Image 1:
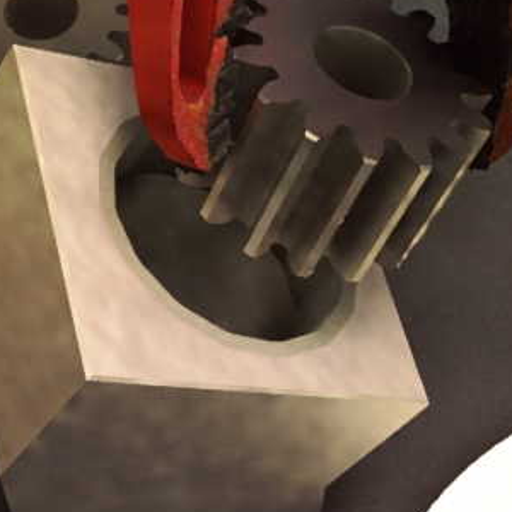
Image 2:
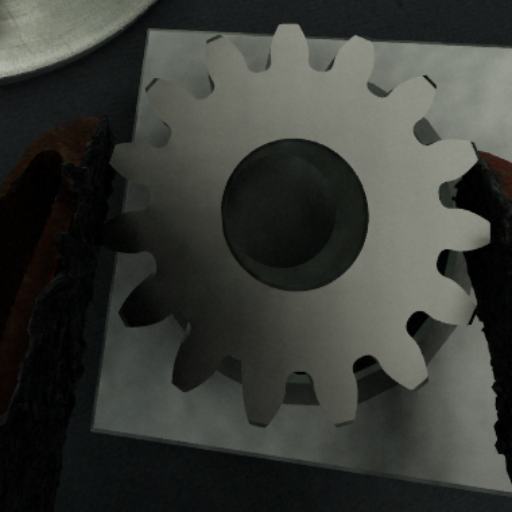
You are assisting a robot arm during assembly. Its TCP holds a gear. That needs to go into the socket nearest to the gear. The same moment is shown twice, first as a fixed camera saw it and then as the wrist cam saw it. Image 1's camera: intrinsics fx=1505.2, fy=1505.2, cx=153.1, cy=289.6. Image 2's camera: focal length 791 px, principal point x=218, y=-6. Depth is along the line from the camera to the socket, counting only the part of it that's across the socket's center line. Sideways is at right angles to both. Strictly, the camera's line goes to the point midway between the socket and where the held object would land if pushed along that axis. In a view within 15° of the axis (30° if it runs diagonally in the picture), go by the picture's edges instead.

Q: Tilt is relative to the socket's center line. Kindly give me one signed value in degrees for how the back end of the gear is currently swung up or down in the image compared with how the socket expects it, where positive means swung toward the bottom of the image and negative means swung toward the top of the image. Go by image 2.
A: +6.9°
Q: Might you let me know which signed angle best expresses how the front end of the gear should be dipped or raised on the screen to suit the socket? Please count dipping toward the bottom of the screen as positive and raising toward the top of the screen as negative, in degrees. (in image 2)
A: +6.9°
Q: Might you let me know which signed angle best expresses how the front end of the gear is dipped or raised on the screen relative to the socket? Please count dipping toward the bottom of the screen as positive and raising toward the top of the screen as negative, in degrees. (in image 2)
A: -6.9°
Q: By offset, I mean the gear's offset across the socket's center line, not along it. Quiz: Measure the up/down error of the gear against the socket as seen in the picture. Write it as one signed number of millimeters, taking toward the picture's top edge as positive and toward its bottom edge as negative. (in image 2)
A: +1 mm
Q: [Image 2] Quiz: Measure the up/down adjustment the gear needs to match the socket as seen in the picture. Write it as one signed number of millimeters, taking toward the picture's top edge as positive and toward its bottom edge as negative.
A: -1 mm
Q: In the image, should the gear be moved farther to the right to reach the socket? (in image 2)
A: Yes
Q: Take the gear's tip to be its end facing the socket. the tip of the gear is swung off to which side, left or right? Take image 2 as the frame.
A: left
